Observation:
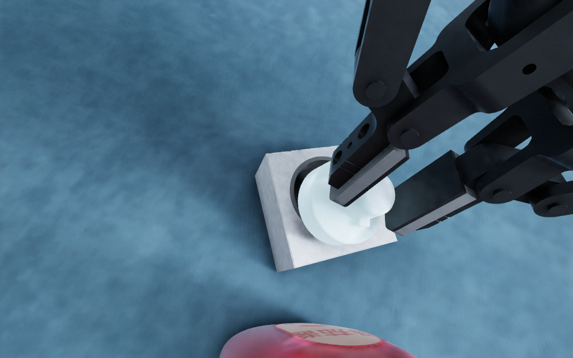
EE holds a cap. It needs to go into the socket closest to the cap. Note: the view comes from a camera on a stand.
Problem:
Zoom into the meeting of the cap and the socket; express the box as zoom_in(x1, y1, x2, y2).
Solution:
zoom_in(240, 140, 440, 340)
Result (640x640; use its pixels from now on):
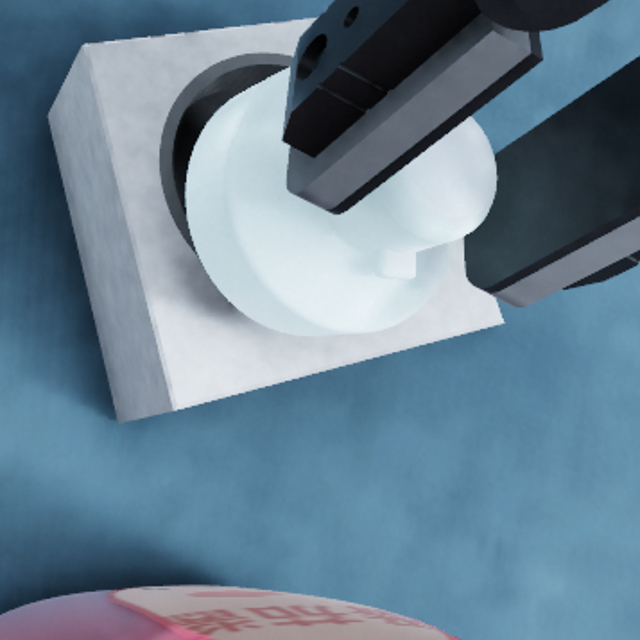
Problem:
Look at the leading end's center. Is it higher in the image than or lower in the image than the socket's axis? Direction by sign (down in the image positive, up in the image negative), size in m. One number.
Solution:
0.011
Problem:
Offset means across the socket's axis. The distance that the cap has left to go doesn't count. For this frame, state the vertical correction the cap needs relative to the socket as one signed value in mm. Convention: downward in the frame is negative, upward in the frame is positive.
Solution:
+11 mm
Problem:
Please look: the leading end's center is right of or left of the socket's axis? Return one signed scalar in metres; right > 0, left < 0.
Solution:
-0.005
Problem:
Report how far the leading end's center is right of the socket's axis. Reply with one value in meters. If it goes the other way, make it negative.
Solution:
-0.005
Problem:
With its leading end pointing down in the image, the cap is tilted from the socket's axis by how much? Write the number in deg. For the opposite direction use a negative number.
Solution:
-6
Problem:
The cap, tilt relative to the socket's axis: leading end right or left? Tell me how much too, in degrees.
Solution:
7° left
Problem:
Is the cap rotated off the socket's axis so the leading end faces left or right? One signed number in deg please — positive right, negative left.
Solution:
-7
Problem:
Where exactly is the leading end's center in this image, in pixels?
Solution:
(299, 206)
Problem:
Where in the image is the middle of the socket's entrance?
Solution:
(285, 172)
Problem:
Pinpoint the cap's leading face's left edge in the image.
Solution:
(183, 192)
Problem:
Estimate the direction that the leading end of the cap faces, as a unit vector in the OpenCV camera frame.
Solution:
[-0.39, 0.23, 0.89]
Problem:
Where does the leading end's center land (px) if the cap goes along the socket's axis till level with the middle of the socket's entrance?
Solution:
(264, 228)
